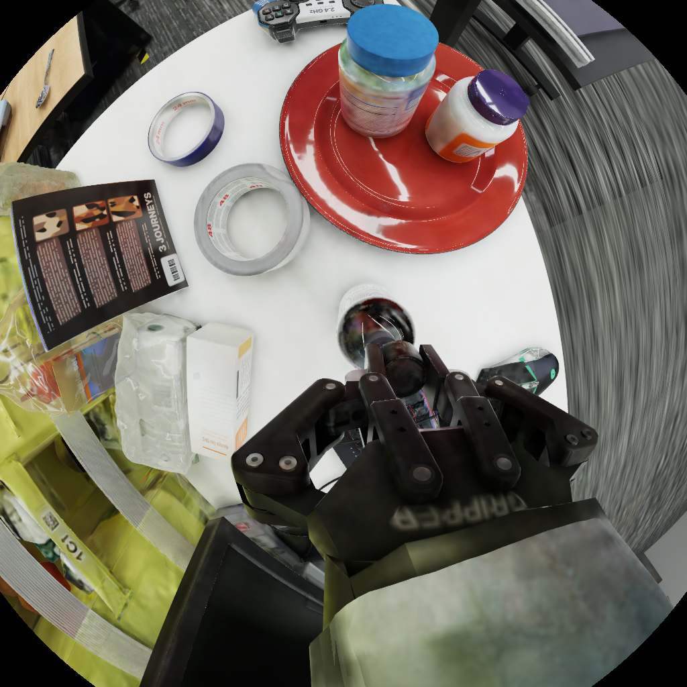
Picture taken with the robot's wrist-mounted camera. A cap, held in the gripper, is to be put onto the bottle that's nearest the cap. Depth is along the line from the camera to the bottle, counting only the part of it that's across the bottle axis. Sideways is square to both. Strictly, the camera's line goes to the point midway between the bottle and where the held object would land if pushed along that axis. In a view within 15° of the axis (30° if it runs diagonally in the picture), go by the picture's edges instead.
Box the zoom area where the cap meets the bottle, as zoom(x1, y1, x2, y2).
zoom(320, 310, 420, 410)
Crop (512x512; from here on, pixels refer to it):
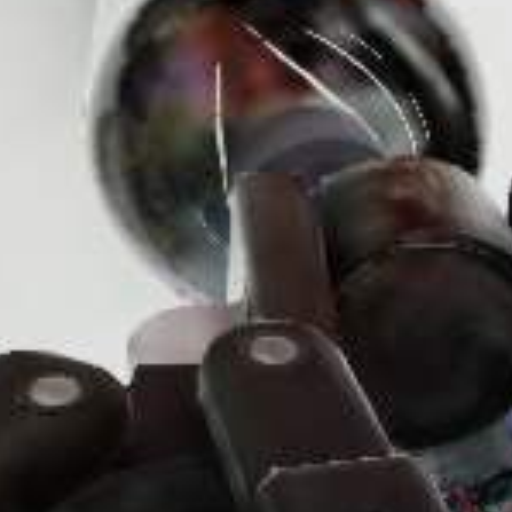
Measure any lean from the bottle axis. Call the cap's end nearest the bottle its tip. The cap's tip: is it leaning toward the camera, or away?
toward
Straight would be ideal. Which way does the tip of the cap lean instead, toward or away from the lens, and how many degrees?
Toward the lens, 6°
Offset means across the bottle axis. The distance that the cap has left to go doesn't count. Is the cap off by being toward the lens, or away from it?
Away from the lens, 3.7 mm.
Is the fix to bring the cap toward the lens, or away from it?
Toward the lens, 3.7 mm.
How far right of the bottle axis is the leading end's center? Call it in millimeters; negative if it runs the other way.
5.9
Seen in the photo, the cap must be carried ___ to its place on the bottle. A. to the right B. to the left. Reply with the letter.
B
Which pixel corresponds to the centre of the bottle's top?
x=326, y=227
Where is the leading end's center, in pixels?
x=394, y=260
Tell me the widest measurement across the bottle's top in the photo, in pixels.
185 px
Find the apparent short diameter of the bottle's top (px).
172 px
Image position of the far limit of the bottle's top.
x=359, y=306
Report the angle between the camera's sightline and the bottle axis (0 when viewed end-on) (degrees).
22°
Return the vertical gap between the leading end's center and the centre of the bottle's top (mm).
8.3 mm
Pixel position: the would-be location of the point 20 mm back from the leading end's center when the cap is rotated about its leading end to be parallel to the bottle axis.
x=427, y=332
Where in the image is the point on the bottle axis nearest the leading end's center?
x=335, y=253
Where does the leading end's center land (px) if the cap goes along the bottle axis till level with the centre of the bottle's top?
x=382, y=235
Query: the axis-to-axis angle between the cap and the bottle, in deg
6°
